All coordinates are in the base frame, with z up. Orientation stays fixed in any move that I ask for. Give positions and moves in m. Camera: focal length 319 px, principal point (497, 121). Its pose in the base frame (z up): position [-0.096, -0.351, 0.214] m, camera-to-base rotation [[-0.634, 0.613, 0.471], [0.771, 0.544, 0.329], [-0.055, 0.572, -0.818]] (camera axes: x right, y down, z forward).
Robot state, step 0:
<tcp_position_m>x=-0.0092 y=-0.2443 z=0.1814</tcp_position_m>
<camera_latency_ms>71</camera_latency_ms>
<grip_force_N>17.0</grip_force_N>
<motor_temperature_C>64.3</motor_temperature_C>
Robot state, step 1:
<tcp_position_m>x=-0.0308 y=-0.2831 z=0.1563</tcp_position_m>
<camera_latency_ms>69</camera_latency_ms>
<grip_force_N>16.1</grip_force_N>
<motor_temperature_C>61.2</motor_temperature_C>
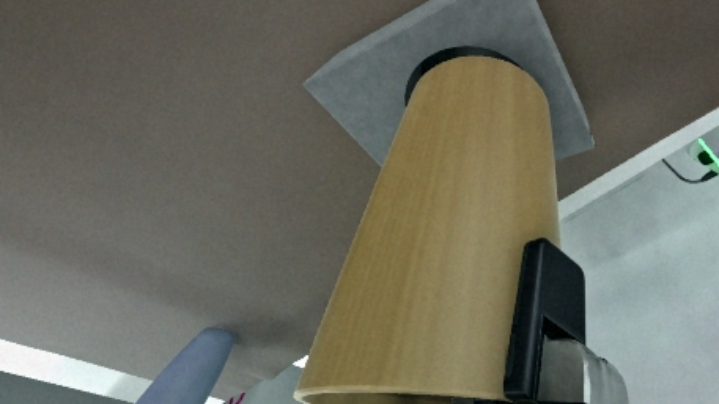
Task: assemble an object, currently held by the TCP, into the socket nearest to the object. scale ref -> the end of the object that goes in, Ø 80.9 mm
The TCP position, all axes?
x=-0.0308 y=-0.2831 z=0.1563
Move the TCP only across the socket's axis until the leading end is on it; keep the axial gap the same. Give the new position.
x=-0.0249 y=-0.2858 z=0.1563
